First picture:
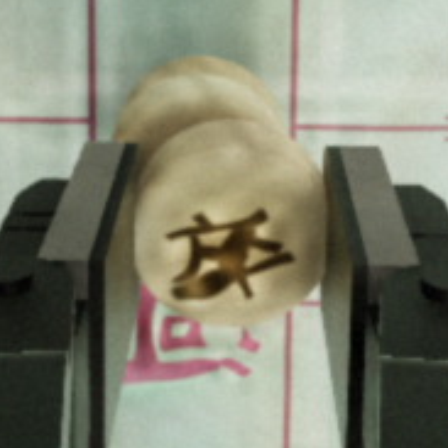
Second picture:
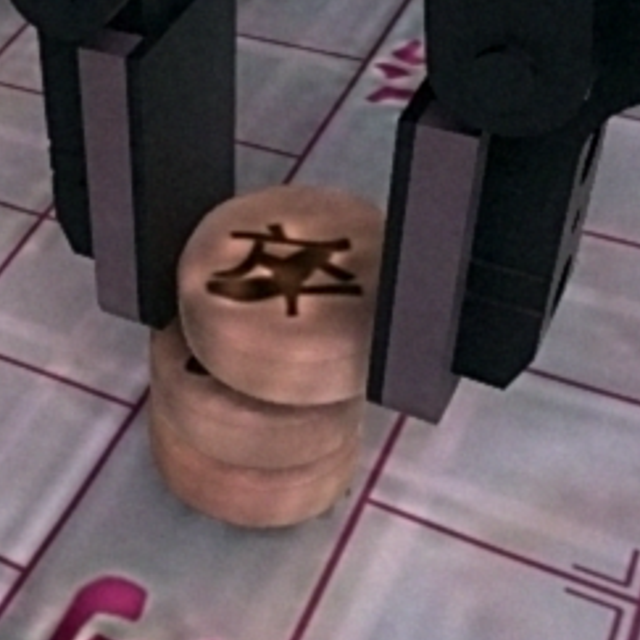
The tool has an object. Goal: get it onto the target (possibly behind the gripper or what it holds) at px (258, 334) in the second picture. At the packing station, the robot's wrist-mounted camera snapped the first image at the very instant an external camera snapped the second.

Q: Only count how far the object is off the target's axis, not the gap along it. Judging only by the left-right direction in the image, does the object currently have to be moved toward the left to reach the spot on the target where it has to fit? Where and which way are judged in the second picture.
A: Yes
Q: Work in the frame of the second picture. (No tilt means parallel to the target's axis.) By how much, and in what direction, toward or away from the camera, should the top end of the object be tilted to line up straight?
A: 5° away from the camera
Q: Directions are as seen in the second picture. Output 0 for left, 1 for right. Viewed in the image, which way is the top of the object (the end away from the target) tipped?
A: 0
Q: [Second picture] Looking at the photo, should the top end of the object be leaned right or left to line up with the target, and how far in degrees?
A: Right, 2°
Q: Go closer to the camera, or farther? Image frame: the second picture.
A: Farther.
